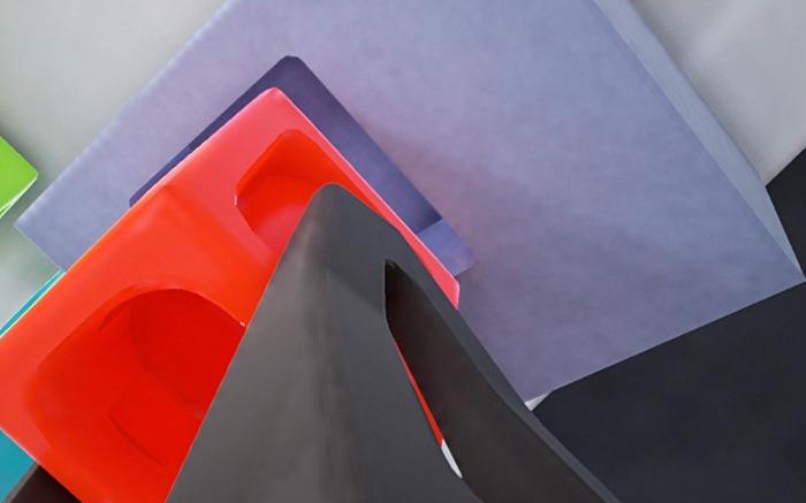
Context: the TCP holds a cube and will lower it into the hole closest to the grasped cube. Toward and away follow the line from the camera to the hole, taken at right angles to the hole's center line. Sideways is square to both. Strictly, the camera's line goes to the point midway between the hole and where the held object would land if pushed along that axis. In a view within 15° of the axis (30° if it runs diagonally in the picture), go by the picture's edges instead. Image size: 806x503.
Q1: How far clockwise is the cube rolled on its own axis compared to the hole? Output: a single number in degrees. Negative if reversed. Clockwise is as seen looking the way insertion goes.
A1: -1.9
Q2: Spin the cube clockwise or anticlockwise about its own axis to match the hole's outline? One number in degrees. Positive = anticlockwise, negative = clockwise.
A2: -1.9
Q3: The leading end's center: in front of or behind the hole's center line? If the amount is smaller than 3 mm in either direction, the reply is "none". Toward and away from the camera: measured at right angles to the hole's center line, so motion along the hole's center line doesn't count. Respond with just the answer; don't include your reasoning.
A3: none
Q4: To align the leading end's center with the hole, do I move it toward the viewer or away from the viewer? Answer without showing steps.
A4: toward
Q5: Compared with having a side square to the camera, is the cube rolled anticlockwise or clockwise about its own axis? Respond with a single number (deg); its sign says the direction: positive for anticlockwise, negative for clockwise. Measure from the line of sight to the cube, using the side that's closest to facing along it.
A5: -17.4
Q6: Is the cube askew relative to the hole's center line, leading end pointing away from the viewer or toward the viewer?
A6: away
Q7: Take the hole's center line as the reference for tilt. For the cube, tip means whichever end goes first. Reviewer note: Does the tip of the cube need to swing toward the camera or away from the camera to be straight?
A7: The tip needs to swing 8.4° toward the camera.
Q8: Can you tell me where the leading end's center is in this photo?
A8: (278, 263)
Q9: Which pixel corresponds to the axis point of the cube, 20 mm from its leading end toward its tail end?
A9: (242, 323)
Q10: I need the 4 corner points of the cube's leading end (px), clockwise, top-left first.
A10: (108, 244), (276, 80), (465, 284), (279, 412)
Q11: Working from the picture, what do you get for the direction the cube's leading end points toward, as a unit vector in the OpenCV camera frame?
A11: [0.22, -0.42, 0.88]
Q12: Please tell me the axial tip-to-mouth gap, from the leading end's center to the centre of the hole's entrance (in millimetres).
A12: 7.1
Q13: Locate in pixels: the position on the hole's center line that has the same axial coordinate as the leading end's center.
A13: (280, 252)
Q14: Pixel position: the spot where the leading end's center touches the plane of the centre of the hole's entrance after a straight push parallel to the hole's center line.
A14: (290, 241)
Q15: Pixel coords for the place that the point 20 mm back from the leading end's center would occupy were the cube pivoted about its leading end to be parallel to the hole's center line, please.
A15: (236, 338)
